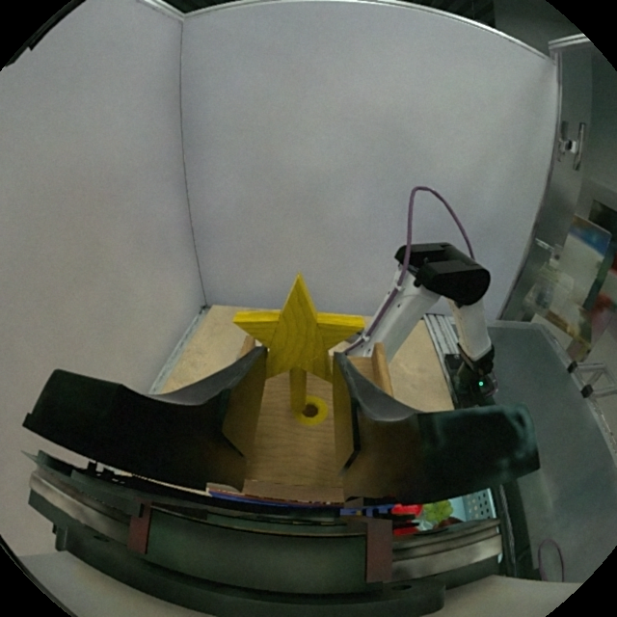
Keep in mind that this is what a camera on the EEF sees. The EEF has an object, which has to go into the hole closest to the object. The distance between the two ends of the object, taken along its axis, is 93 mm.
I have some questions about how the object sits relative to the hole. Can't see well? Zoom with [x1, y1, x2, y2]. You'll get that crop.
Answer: [260, 340, 360, 440]
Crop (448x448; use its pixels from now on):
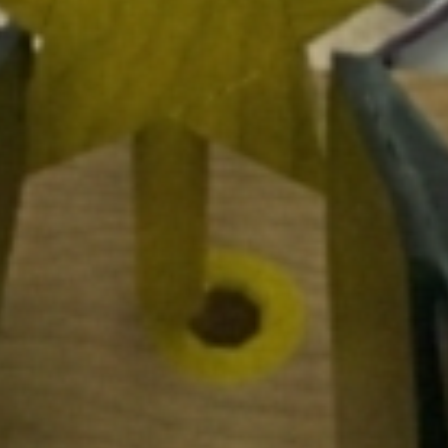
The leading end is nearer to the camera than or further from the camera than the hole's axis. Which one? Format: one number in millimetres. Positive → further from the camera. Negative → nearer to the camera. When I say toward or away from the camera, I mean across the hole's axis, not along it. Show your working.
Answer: Leading end at [171, 306], hole at [224, 314]
Gap along the axis ≈ 3.4 mm
Pushed straight in, it lands at [171, 318]
Its miss has a component of 4.9 px nearer to the camera
Scale that way ≈ 5.52 px/mm
Offset = 4.9 / 5.52 = 0.9 mm
So: -0.9
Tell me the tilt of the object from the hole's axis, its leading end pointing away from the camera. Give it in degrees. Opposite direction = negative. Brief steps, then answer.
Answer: Leading end at [171, 306]
50 mm back along its center line: [171, 32]
If it were straight, that would be at [169, 71]
The difference has a component of 41.7 px further from the camera
At about 5.88 px/mm, that's 41.7 / 5.88 = 7.1 mm
Its upper end leans asin(7.1 / 50) = 8° that way, so its leading end points nearer to the camera
So: -8
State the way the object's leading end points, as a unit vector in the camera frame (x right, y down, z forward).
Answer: [-0.02, 0.89, 0.46]
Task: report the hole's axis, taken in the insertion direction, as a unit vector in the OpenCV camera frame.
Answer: [-0.02, 0.81, 0.58]
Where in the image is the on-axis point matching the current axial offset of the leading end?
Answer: [225, 302]
